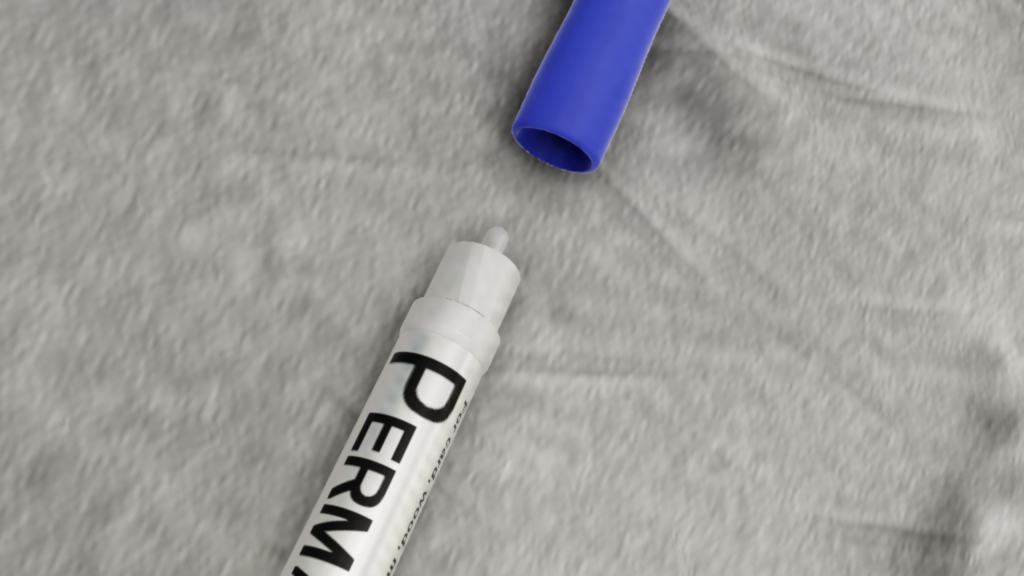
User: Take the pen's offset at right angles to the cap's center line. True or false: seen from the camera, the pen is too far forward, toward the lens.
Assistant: True
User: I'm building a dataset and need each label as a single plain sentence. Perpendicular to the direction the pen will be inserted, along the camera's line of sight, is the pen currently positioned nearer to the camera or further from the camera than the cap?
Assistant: It is positioned nearer to the camera.
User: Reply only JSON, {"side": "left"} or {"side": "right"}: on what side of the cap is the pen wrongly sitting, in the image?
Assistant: {"side": "left"}
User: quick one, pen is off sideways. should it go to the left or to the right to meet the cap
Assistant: to the right
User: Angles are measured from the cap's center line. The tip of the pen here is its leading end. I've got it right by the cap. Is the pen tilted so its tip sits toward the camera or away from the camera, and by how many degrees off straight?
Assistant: Tip away from the camera, 15°
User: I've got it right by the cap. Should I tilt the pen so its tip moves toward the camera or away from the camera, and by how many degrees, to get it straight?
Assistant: Tip toward the camera, 15°
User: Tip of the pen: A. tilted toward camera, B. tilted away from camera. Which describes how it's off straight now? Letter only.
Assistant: B
